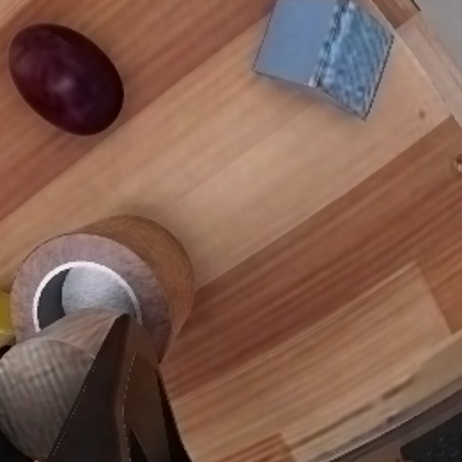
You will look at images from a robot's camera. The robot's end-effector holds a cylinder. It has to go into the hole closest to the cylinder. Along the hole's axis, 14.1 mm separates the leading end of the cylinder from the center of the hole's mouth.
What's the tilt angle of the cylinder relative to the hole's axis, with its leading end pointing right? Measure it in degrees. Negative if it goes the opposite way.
-1.9
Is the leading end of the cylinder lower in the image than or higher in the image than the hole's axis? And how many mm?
5.7 mm lower
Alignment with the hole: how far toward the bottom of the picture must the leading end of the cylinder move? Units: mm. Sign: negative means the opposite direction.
-5.7
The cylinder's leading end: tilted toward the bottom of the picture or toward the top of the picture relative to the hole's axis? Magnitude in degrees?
4.8° down
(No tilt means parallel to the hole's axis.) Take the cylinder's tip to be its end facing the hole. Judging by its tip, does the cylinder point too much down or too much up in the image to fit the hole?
down
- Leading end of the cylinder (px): (97, 361)
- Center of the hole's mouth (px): (85, 318)
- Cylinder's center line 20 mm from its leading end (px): (69, 389)
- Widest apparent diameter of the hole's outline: 106 px
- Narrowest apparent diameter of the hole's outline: 95 px
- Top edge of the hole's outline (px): (86, 266)
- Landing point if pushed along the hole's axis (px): (115, 342)
